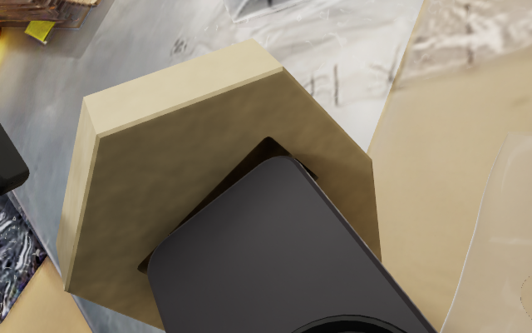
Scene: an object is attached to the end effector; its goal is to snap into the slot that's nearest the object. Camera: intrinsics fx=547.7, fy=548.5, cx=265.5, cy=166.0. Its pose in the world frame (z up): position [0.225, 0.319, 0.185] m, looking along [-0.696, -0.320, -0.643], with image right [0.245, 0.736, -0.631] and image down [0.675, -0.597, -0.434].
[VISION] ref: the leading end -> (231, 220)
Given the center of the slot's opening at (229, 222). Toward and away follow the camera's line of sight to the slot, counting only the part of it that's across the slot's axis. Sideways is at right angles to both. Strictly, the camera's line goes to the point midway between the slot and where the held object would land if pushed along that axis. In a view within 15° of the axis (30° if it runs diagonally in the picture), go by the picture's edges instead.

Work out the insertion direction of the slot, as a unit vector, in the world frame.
[-0.98, -0.22, 0.00]
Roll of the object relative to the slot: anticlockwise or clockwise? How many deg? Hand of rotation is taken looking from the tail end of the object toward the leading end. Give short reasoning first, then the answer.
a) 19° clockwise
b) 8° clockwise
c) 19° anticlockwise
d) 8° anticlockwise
Across its leading end, its midline runs from (174, 265) to (290, 174)
Matched to the slot, that would run from (181, 269) to (284, 168)
So it's rolled about 8° clockwise
So: b
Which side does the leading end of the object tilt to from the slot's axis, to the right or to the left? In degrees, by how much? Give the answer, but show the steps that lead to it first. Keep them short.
Leading end at (231, 220)
30 mm back along its center line: (279, 305)
If it were straight, that would be at (282, 305)
The difference has a component of 2.7 px to the left
At about 4.76 px/mm, that's 2.7 / 4.76 = 0.6 mm
Its tail end leans asin(0.6 / 30) = 1° that way, so its leading end points to the right
So: 1° right
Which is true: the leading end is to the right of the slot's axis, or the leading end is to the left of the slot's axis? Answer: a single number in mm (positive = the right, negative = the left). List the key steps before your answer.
Leading end at (231, 220), slot at (229, 222)
Gap along the axis ≈ 0.4 mm
Pushed straight in, it lands at (231, 219)
Its miss has a component of 3.4 px to the right
Scale that way ≈ 3.97 px/mm
Offset = 3.4 / 3.97 = 0.9 mm
So: 0.9
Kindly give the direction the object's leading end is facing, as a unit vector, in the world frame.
[-0.98, -0.21, -0.02]
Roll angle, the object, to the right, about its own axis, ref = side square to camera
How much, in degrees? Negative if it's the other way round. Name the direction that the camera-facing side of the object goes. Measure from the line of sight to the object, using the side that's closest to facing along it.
-12
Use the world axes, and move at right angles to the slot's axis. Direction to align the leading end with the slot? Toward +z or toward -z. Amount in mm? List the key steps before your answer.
Move to the right ≈ -0.8 mm, along [-0.20, 0.90, -0.39]
Move further from the camera ≈ 0.6 mm, along [0.09, -0.38, -0.92]
z: -0.8 × -0.39 + 0.6 × -0.92 = -0.2 mm
So: 0.2 mm -z
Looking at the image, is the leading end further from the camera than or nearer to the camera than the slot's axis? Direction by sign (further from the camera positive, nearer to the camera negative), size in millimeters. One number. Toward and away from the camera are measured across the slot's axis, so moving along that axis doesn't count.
-0.6
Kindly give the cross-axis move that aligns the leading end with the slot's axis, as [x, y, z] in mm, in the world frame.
[0.2, -1.0, -0.2]
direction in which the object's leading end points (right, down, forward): [-0.38, -0.53, 0.76]
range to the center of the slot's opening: 14.0 cm
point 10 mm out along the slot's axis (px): (243, 247)
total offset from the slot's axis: 1.0 mm
